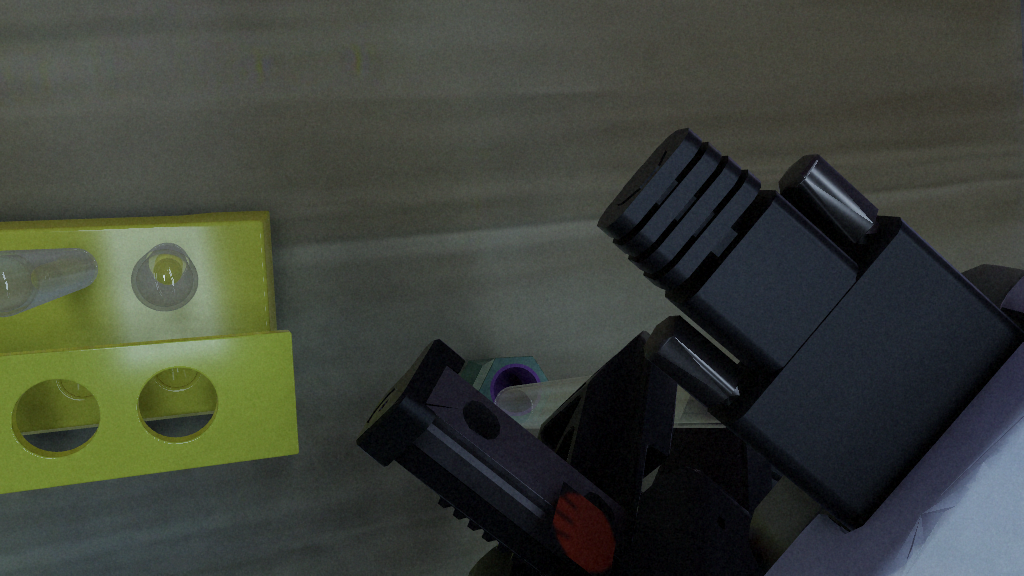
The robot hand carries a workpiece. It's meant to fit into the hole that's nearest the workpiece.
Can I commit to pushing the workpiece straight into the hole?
Not yet. Tilt the workpiece's back end 10° left, pivoting on its leading end. Shift the workpiece 1 mm right and 6 mm up in the image. Then slide it straight in.
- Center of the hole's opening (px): (516, 389)
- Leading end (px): (513, 407)
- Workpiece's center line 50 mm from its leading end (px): (561, 404)
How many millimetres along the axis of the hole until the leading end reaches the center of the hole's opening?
Can't tell exactly from nearly end-on: roughly 0 to 9 mm. A look from the side would help.
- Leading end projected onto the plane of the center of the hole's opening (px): (512, 407)
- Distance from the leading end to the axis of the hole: 6 mm
